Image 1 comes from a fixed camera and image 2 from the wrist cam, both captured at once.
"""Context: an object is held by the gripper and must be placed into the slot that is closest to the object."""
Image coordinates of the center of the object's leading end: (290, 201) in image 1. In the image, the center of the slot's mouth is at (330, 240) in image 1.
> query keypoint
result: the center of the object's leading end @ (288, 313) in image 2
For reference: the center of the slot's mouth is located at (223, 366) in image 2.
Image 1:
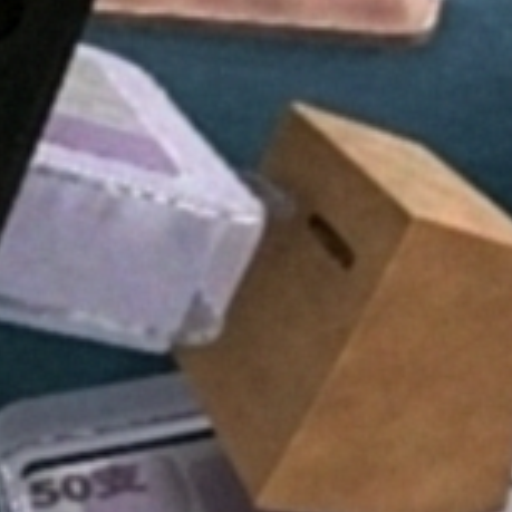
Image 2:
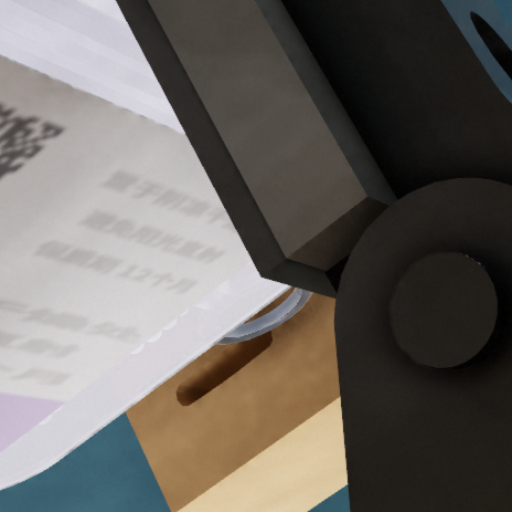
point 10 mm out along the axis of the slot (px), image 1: (269, 223)

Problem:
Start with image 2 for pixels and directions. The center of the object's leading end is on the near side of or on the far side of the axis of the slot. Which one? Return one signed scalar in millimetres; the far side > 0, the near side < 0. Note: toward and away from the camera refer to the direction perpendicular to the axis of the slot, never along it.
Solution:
-7.6
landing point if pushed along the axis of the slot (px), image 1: (300, 204)
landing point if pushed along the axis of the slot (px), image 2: (296, 316)
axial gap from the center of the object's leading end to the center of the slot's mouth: 1.8 mm

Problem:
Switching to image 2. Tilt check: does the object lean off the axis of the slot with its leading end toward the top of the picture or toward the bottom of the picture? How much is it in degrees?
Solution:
0.9° down
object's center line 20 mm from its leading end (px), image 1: (165, 167)

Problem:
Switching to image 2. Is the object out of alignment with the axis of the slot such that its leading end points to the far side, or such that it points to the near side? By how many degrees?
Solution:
0.4° to the near side
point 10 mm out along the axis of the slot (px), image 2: (170, 357)
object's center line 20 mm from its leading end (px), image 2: (178, 283)

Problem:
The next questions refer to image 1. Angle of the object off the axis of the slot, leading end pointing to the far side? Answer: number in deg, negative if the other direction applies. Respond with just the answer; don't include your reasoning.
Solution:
-0.6
